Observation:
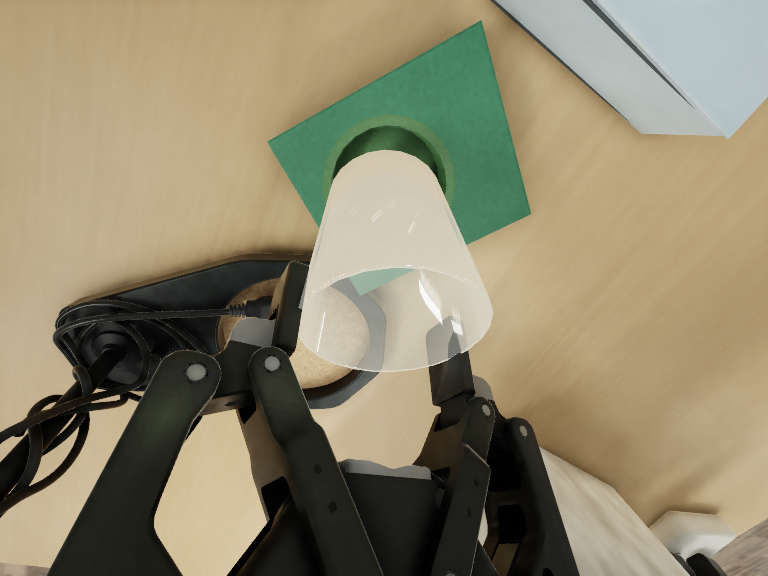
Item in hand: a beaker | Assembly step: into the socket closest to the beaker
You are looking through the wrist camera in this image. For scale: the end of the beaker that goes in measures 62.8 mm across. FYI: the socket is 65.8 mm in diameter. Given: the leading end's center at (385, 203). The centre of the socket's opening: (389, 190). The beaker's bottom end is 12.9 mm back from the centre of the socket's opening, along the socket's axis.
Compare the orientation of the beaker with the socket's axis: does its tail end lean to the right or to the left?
Left
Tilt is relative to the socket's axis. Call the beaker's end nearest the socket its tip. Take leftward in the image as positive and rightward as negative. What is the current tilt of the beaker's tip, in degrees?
-3°
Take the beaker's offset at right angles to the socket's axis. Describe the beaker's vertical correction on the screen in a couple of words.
Move it up
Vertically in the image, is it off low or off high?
Low
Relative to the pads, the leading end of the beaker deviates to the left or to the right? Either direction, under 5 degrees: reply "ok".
ok
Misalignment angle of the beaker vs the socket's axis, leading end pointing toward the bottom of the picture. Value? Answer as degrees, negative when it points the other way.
-24
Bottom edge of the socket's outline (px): (389, 245)
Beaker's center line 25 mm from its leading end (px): (387, 234)
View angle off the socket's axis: 12 degrees
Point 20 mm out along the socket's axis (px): (393, 197)
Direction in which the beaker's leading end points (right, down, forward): [-0.04, -0.77, 0.63]
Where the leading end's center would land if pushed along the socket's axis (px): (382, 198)
